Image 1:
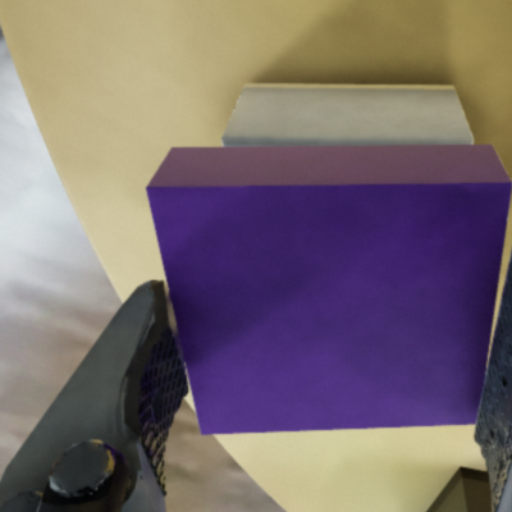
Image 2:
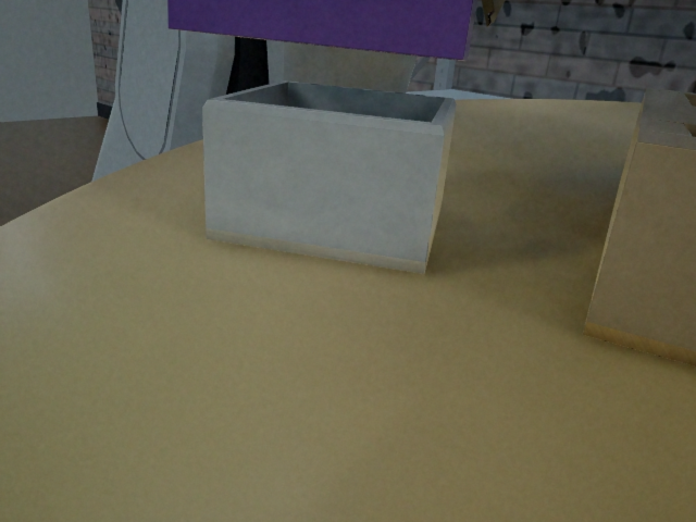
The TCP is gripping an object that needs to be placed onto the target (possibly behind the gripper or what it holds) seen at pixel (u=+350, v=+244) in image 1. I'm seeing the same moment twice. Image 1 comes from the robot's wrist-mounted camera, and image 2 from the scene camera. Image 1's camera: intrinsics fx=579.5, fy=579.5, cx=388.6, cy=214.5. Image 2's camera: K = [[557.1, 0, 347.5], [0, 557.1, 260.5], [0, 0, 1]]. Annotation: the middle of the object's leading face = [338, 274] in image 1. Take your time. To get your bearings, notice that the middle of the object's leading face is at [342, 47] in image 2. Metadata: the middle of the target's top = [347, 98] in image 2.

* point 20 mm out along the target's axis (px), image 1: [349, 297]
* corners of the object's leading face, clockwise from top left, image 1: [170, 146], [492, 143], [466, 371], [215, 379]
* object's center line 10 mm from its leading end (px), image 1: [338, 301]
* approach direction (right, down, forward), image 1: [-0.04, -0.55, 0.83]
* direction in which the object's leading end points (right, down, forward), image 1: [-0.06, -0.51, 0.86]
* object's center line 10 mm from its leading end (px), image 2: [346, 7]
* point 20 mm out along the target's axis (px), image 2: [352, 19]
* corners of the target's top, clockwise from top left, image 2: [202, 99], [281, 80], [456, 98], [444, 126]
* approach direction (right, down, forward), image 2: [-0.08, 0.92, 0.40]
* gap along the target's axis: 13 mm
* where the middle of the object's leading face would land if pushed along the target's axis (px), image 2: [339, 97]
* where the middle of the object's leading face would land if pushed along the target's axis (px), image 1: [340, 242]
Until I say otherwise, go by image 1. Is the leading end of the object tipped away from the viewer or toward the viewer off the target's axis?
away
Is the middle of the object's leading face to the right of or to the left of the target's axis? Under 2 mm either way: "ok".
left
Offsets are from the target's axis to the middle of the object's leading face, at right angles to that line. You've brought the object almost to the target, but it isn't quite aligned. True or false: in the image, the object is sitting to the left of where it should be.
True
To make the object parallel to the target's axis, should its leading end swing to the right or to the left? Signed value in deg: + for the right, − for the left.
1
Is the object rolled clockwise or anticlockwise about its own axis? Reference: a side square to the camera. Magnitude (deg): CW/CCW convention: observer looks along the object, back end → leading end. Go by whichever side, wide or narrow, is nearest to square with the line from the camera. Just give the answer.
3 deg anticlockwise
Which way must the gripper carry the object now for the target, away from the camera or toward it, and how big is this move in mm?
Away from the camera, 1 mm.
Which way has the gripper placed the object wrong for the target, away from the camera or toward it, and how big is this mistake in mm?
Toward the camera, 1 mm.
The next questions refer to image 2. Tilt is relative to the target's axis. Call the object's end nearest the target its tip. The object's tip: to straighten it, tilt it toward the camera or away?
Away, by 3°.
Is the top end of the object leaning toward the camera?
No
